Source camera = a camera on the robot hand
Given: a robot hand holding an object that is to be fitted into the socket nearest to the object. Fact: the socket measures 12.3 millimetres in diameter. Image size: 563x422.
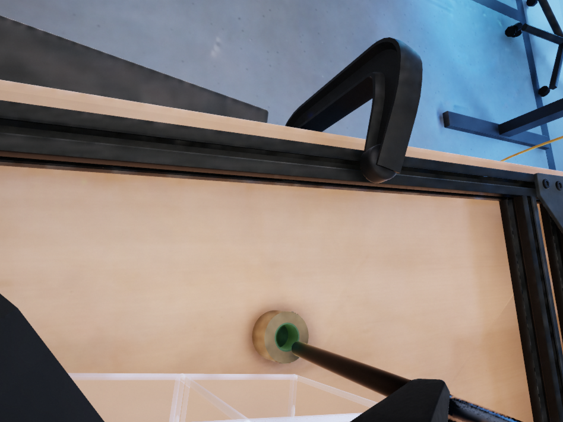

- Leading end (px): [295, 347]
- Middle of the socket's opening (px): [287, 337]
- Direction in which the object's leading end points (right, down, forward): [-0.47, 0.09, 0.88]
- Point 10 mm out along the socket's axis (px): [297, 338]
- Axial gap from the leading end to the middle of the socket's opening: 1.7 mm
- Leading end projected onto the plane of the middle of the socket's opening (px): [294, 347]
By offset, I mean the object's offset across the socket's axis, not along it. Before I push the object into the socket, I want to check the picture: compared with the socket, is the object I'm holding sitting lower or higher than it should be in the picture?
lower
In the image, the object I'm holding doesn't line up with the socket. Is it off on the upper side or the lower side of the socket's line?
lower
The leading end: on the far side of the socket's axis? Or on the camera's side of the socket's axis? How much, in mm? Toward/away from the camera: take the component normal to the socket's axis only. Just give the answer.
Far side, 4.9 mm
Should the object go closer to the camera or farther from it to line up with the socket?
Closer
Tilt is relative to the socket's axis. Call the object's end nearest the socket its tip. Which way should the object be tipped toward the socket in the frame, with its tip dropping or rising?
dropping
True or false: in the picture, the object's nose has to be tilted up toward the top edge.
False
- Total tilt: 5°
